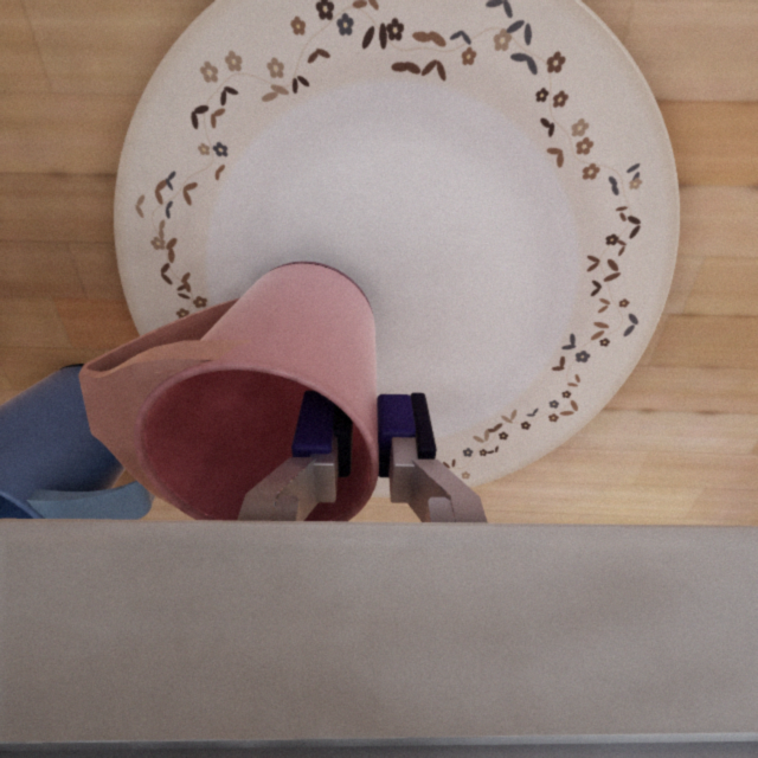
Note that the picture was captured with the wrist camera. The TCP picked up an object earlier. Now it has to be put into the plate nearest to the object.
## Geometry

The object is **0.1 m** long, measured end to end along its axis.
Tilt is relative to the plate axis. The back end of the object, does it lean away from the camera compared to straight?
Yes
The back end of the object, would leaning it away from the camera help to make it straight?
No
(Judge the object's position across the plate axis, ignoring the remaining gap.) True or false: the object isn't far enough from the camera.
False
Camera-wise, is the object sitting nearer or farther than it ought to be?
farther
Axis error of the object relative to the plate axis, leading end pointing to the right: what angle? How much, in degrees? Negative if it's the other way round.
-1
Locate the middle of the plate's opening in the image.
(389, 311)
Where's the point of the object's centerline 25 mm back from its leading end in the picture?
(301, 348)
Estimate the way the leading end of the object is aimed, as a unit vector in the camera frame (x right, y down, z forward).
[0.02, -0.55, 0.83]
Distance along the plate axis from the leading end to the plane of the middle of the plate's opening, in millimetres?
3.7 mm
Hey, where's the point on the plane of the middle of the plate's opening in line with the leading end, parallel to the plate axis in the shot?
(311, 321)
